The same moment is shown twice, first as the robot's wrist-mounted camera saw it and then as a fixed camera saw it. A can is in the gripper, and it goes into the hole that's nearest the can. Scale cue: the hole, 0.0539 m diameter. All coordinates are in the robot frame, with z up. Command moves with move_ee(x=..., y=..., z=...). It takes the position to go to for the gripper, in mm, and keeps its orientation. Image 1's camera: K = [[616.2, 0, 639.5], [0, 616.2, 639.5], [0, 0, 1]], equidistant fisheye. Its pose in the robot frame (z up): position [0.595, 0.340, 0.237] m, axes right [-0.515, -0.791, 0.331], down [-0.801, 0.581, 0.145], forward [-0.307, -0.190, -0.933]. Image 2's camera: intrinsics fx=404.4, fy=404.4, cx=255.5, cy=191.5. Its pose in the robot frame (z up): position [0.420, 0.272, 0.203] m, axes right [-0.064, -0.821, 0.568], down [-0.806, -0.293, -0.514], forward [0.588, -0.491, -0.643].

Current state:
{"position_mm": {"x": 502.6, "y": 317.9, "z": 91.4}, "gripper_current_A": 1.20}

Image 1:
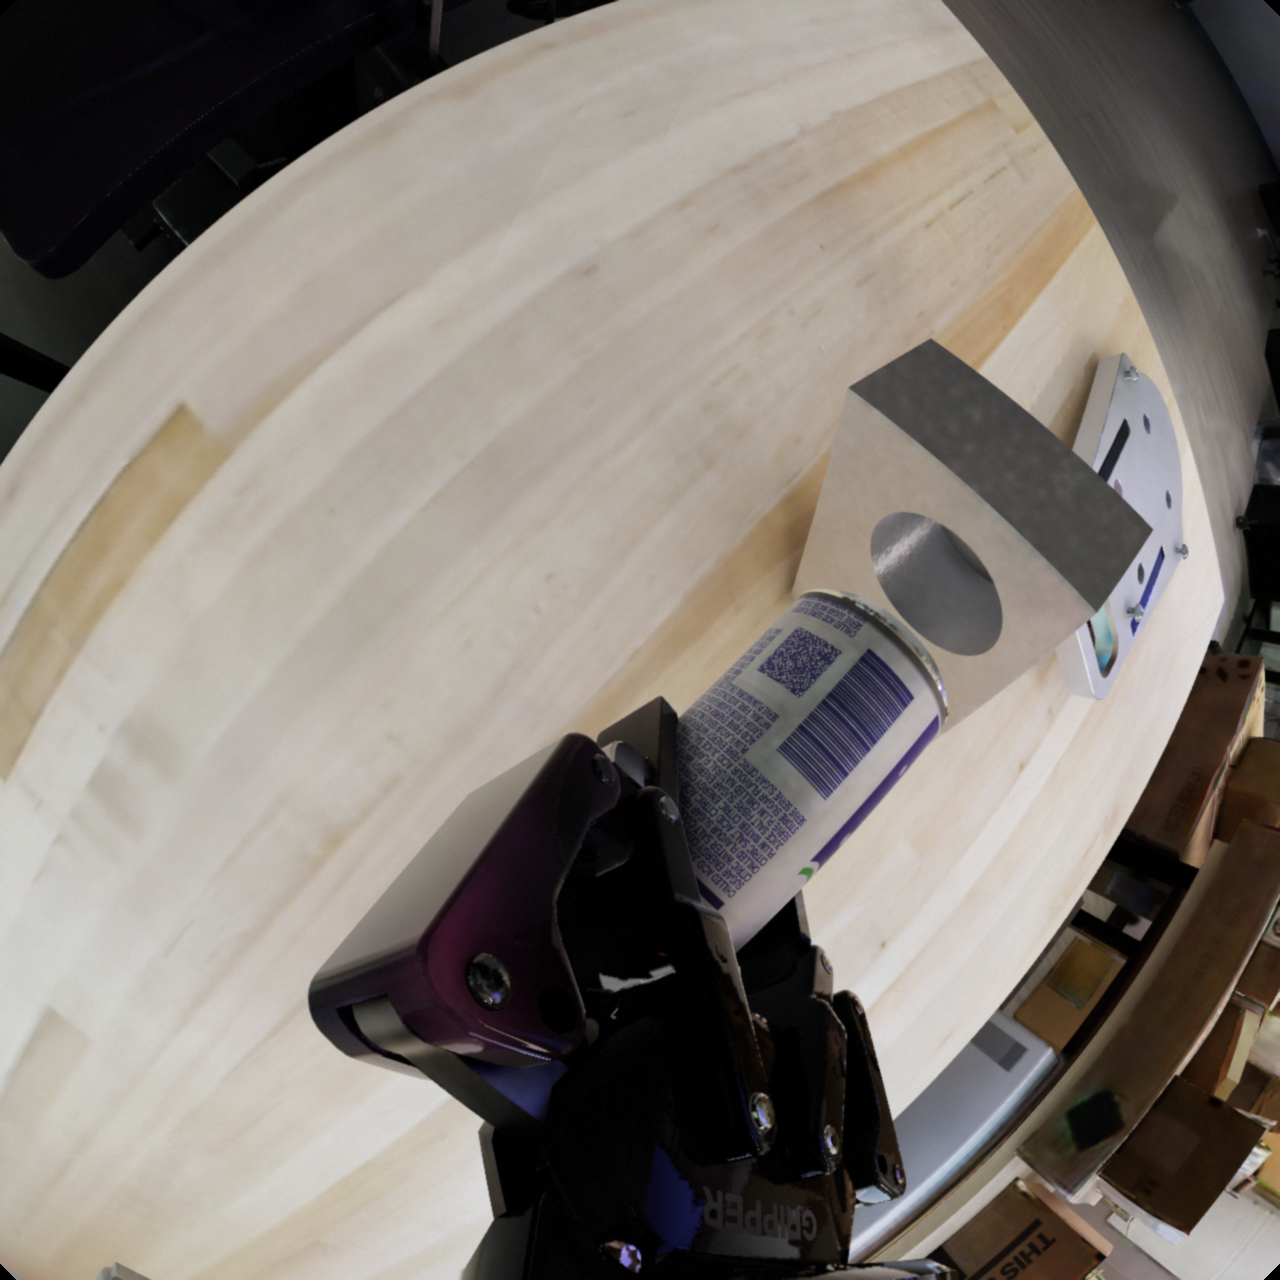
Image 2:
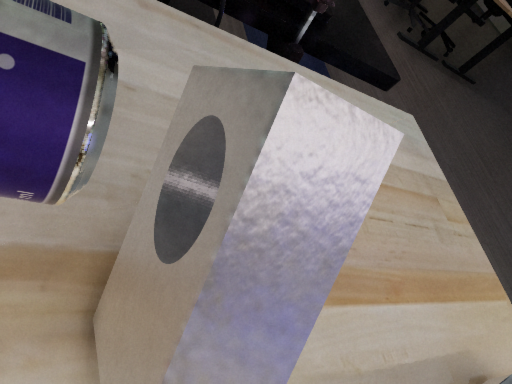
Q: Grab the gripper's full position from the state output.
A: {"x": 502.6, "y": 317.9, "z": 91.4}
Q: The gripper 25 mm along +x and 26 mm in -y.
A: move_ee(x=527.6, y=291.9, z=91.4)
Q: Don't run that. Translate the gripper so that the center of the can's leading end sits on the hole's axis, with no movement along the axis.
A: move_ee(x=498.9, y=317.9, z=79.5)
